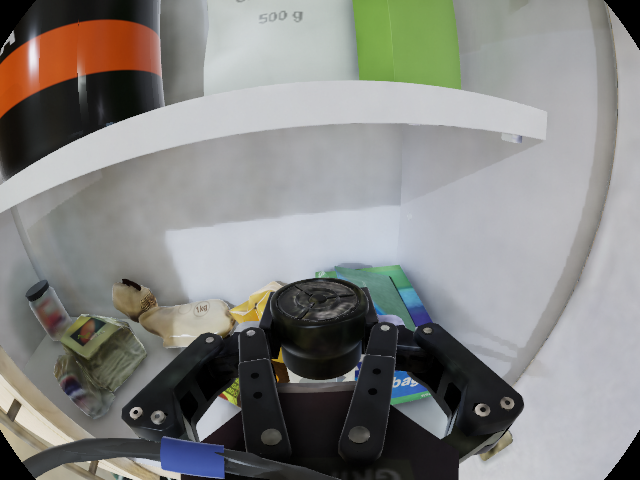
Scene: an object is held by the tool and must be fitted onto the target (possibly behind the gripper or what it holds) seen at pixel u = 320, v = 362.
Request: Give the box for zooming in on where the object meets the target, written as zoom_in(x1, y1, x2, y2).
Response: zoom_in(250, 260, 390, 400)
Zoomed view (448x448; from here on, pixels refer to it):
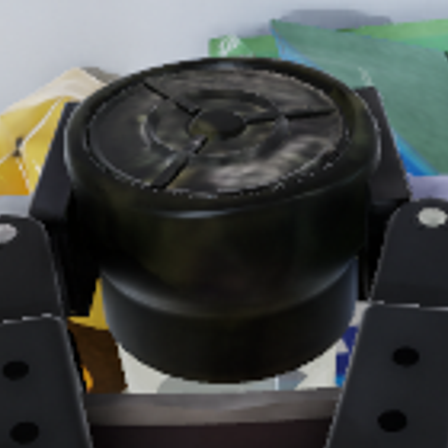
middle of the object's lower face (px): (229, 298)

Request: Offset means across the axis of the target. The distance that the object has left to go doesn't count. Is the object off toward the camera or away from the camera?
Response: away from the camera

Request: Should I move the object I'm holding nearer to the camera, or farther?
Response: I should move it nearer.

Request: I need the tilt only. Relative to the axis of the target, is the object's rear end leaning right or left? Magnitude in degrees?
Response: 1° right
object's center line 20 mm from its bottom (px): (222, 213)
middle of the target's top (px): (225, 327)
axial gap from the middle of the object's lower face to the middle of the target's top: 4.3 mm
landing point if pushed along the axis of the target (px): (230, 311)
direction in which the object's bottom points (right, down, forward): [0.06, 0.96, 0.29]
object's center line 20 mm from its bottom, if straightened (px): (222, 227)

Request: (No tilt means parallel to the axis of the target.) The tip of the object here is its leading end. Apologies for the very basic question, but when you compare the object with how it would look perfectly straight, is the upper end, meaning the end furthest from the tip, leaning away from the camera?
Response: Yes

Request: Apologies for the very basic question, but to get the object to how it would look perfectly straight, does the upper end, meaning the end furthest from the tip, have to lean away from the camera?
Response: No
